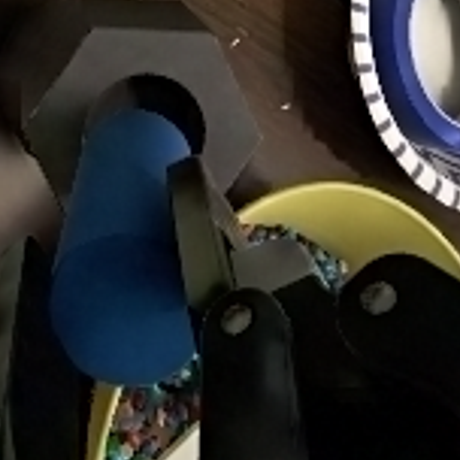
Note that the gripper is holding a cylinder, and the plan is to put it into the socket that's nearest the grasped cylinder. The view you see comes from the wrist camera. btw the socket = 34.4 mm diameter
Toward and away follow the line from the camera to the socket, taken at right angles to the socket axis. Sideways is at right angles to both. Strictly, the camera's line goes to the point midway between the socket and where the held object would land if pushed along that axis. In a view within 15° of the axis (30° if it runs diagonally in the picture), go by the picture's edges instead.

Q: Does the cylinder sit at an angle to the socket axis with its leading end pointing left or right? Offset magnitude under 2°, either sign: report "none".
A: right

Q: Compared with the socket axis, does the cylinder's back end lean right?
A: no

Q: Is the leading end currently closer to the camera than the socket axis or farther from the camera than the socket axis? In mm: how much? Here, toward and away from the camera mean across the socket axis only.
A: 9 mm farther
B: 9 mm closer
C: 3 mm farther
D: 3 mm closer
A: C

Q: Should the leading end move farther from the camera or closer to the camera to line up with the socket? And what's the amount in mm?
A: 3 mm closer
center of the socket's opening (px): [144, 134]
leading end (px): [136, 162]
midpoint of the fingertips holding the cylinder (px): [121, 239]
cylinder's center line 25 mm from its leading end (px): [132, 211]
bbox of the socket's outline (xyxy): [82, 73, 205, 195]
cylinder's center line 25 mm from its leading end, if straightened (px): [153, 211]
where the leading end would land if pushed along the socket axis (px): [132, 150]
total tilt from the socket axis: 11.1°
